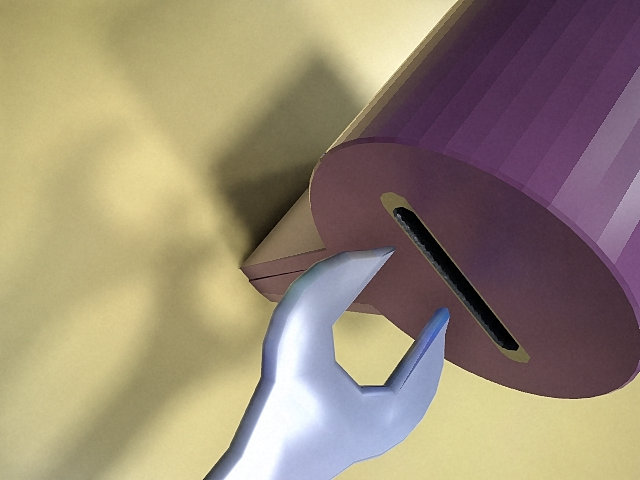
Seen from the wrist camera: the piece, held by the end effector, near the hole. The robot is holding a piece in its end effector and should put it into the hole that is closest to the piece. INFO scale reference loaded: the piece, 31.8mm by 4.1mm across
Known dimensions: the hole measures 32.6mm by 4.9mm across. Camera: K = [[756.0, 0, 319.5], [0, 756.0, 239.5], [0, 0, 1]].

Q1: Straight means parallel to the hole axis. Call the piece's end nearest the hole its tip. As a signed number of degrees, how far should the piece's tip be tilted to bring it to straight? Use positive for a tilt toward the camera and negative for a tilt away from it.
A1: -5°
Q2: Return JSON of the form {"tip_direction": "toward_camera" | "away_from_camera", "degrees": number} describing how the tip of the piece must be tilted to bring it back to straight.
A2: {"tip_direction": "away_from_camera", "degrees": 5}
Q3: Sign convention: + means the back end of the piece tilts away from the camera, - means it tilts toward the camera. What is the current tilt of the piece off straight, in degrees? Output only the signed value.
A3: +5
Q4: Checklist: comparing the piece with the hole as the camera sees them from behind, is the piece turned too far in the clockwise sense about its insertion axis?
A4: Yes
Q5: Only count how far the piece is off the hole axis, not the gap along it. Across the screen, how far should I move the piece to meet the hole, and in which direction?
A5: 5 mm to the right
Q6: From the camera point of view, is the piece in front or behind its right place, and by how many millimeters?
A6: In front, 1 mm
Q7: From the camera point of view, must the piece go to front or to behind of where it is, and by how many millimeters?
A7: To behind, 1 mm
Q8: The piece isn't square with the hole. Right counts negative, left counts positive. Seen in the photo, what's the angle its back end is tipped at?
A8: 3°
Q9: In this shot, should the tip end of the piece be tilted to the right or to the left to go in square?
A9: It should be tilted to the left.
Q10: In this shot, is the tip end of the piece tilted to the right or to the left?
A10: It's tilted to the right.
